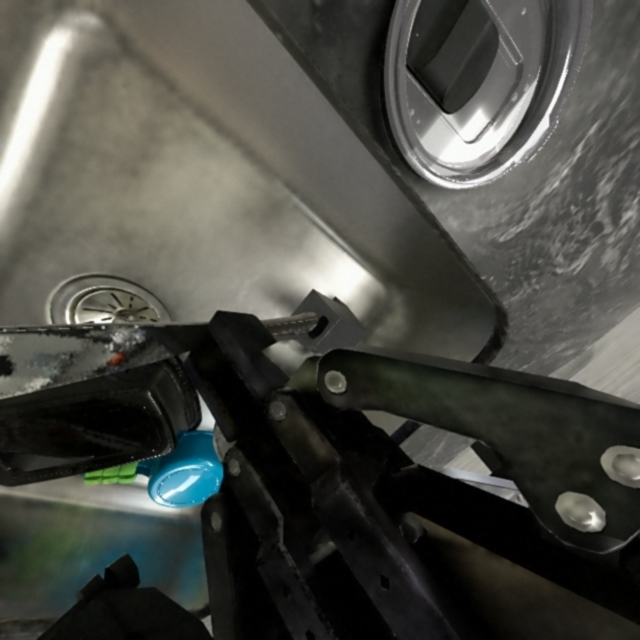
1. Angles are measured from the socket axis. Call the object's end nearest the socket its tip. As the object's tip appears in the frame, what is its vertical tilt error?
Tip tilted up

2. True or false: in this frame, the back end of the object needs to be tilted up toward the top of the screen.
True

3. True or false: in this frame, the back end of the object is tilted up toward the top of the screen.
False

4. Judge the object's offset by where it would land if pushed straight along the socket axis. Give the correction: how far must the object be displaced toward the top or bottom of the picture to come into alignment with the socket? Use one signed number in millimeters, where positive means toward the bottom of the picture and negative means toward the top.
+2.3 mm

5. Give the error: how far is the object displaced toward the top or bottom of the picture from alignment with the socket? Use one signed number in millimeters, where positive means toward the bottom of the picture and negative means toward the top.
-2.3 mm

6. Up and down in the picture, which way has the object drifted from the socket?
Up

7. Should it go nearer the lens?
No

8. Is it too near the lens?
Yes

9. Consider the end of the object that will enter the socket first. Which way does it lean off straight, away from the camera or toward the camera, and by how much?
Away from the camera, 21°
